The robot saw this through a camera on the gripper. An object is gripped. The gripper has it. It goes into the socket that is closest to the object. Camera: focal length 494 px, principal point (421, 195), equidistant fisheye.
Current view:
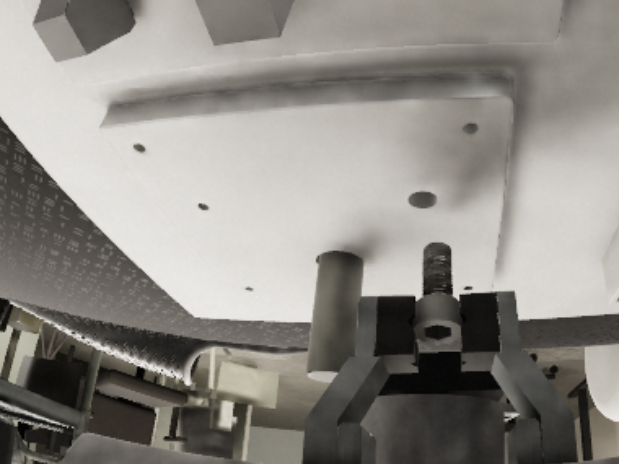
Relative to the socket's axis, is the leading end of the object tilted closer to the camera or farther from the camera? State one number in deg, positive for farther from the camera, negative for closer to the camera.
12
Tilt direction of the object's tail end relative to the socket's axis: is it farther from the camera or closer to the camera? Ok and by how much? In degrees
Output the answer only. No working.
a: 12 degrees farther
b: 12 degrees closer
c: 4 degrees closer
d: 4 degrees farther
b
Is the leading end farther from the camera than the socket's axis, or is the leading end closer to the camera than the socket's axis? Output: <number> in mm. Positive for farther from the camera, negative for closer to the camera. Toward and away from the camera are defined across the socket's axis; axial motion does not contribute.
11
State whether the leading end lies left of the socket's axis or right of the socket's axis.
right
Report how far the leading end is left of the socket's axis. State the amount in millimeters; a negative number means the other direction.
-4
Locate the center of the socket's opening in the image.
(422, 200)
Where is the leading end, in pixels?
(437, 250)
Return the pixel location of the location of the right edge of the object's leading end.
(451, 250)
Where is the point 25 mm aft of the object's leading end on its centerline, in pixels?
(437, 322)
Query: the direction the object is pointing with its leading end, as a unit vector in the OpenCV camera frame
[0.01, -0.67, 0.74]
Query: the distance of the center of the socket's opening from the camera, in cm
14.1 cm
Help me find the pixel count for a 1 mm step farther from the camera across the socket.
2.0
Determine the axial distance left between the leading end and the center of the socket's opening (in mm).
10 mm
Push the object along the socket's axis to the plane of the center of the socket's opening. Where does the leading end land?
(436, 220)
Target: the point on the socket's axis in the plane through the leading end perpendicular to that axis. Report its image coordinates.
(422, 230)
